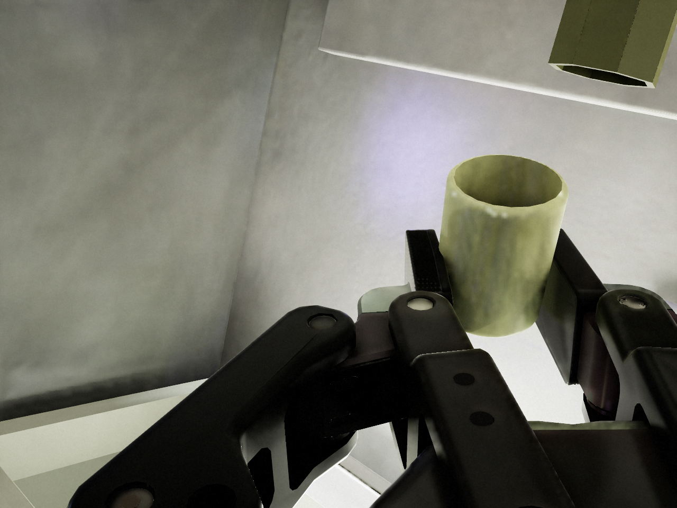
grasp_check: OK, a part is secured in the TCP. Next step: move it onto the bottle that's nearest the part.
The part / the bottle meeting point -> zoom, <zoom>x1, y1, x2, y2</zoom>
<zoom>287, 20, 677, 410</zoom>
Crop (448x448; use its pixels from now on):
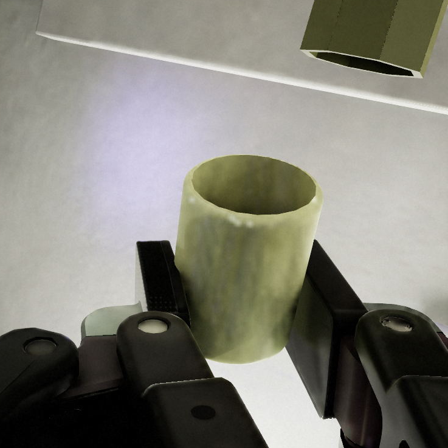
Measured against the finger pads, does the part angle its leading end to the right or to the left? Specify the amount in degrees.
1° right
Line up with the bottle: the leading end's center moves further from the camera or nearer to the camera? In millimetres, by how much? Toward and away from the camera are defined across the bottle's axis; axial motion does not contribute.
1.7 mm nearer
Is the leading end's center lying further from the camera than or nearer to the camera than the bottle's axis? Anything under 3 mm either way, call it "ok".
ok
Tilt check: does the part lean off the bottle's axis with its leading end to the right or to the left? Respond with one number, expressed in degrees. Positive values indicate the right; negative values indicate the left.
-6
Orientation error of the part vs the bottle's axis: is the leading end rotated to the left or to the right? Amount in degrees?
6° left
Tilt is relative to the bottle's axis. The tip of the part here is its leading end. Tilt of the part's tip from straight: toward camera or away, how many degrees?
Toward, 26°
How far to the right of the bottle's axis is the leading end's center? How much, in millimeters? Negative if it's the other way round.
-11.6
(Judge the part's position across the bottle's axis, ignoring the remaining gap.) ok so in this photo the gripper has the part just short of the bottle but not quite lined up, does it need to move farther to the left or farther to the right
farther to the right
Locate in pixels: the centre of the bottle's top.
[360, 63]
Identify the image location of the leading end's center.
[253, 182]
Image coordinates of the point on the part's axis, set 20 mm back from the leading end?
[240, 272]
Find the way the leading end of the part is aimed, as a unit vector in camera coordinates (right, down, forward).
[-0.02, -0.81, -0.59]
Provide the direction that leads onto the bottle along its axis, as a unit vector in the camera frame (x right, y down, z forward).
[0.23, -0.95, -0.22]
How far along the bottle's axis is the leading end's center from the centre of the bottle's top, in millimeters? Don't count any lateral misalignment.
23.7 mm
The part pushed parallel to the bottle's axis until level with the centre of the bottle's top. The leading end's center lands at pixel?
[291, 50]
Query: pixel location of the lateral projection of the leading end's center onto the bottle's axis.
[318, 199]
